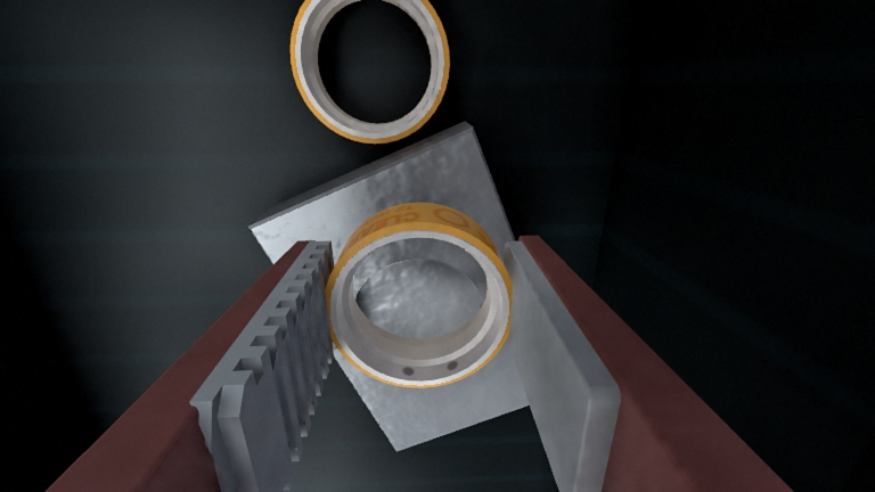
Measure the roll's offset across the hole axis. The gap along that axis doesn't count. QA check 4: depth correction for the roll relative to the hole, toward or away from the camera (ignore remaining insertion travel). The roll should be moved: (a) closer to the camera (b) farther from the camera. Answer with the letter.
b
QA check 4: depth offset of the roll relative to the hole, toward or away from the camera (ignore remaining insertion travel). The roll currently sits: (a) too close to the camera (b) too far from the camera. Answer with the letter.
a
